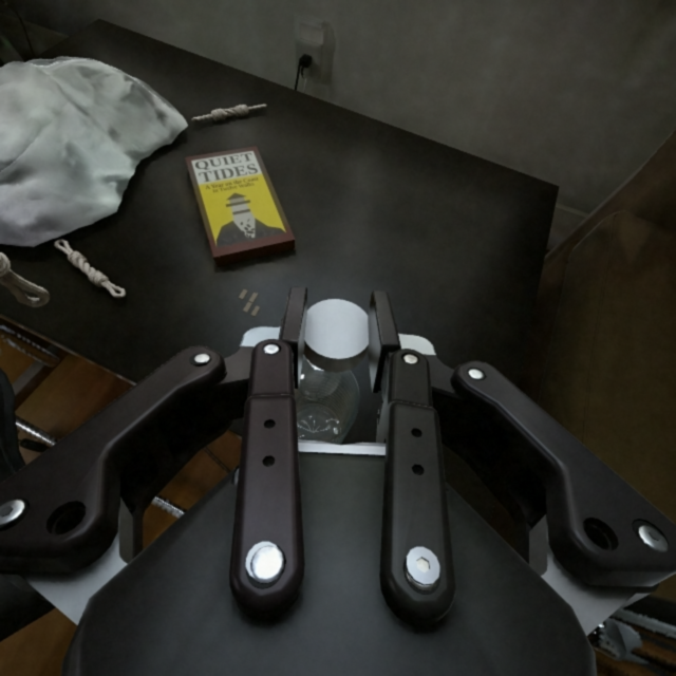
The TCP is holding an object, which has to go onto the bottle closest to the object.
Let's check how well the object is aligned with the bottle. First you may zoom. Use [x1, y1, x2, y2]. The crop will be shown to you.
[230, 280, 390, 440]
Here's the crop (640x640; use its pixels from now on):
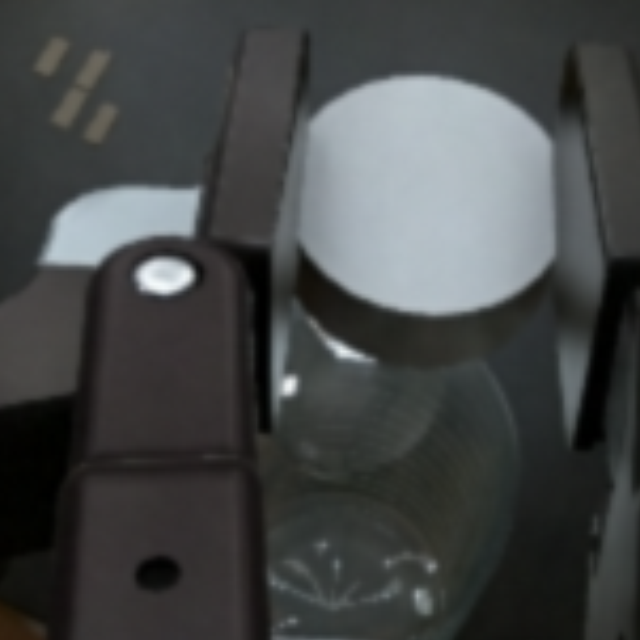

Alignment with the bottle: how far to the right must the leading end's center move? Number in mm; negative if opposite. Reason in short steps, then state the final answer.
Leading end at (418, 249), bottle at (353, 365)
Gap along the axis ≈ 41.0 mm
Pushed straight on, it lands at (397, 374)
Its miss has a component of 44.4 px to the right
Scale that way ≈ 7.31 px/mm
Offset = 44.4 / 7.31 = 6.1 mm
Answer: -6.1

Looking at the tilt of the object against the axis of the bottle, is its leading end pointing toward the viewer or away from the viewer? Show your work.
If it were straight, the object would be seen about 25° from end-on
It's seen about 32° from end-on
Its upper end leans 32 - 25 = 7° away from the viewer, so its leading end points toward the viewer
Answer: toward
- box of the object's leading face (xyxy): [284, 141, 550, 368]
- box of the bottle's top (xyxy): [261, 282, 445, 454]
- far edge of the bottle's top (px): (364, 281)
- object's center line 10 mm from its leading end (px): (426, 199)
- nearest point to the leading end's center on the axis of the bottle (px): (364, 238)
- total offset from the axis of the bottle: 6.1 mm
